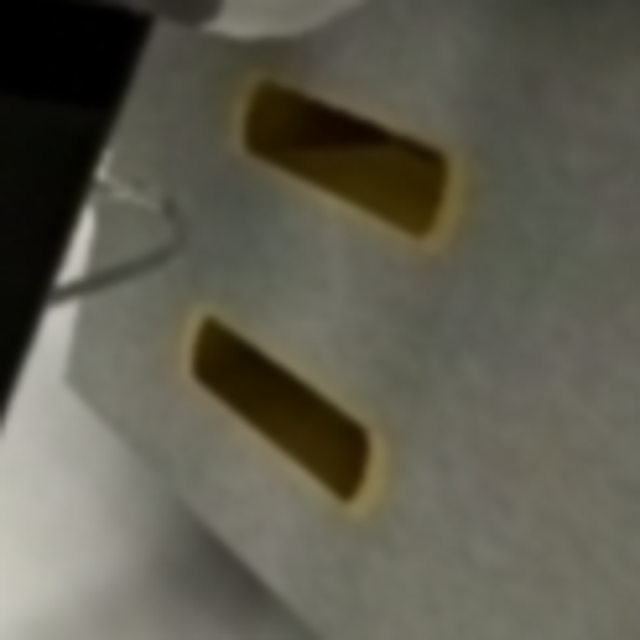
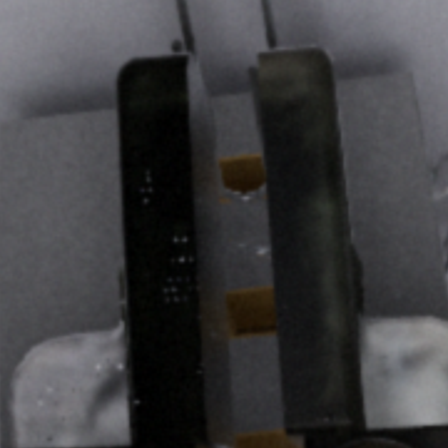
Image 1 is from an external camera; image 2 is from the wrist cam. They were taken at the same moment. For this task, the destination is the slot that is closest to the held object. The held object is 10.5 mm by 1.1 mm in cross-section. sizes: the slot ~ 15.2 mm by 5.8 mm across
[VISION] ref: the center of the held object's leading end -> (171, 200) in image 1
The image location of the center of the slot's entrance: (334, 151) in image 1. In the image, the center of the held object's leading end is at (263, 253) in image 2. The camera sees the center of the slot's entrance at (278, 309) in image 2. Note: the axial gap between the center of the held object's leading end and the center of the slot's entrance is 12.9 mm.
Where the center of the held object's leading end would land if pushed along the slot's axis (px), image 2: (275, 289)
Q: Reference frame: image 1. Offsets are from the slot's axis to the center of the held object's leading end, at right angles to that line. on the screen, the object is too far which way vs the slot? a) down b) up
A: a
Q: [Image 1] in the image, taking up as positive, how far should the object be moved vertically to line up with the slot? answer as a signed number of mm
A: +3 mm
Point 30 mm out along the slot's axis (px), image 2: (249, 219)
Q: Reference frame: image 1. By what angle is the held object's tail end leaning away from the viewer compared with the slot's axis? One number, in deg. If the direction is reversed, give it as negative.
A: 8
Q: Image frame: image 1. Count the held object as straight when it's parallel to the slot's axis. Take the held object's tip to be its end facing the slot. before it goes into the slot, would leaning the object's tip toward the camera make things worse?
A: yes
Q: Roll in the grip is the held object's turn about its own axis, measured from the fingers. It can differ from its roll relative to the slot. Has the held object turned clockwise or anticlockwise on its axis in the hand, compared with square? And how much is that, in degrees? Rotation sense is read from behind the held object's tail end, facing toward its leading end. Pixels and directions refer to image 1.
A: Anticlockwise, 1°
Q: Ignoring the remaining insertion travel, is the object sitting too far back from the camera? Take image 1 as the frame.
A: Yes.
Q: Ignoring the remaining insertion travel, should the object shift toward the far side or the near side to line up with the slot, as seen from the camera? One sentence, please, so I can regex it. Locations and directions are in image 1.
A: It should shift toward the near side.
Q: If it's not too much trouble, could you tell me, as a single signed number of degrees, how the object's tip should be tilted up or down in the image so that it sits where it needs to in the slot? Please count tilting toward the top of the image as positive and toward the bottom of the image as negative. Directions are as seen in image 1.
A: -13°
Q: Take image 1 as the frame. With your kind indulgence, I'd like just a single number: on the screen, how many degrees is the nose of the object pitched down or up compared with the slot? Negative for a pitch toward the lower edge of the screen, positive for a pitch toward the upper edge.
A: +13°
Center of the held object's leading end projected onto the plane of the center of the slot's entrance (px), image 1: (327, 190)
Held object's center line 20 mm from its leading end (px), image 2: (243, 143)
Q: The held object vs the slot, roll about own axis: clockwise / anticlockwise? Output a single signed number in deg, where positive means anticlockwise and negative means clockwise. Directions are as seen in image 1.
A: -1
